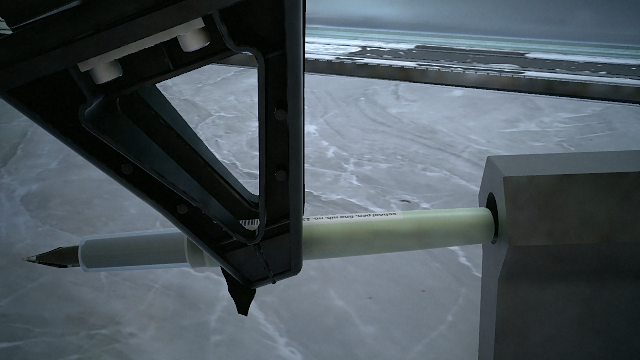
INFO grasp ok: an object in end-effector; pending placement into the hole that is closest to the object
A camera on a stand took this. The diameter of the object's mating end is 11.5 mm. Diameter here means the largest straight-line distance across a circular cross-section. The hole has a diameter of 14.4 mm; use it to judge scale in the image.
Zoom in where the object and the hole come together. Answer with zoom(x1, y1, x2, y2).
zoom(340, 80, 560, 300)
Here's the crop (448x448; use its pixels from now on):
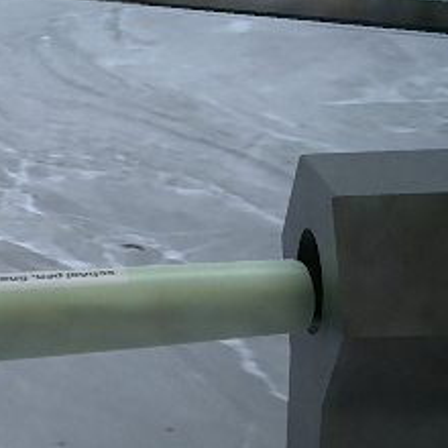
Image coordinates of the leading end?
[308, 294]
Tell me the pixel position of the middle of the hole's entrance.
[309, 281]
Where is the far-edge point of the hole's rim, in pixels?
[297, 282]
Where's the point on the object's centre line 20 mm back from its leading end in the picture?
[158, 305]
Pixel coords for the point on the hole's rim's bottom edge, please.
[312, 335]
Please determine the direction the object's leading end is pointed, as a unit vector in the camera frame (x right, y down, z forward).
[1.00, -0.07, 0.01]
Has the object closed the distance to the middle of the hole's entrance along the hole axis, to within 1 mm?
yes
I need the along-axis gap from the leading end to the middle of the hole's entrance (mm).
1
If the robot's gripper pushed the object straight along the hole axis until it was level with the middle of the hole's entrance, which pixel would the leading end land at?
[312, 294]
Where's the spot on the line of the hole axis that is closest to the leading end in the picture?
[305, 281]
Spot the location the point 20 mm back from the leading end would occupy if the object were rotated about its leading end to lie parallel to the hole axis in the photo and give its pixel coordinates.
[157, 300]
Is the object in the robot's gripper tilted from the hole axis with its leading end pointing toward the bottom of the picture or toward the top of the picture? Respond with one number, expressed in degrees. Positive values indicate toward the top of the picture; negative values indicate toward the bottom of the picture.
2
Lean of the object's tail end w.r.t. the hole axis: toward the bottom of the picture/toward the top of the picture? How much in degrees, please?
2° down
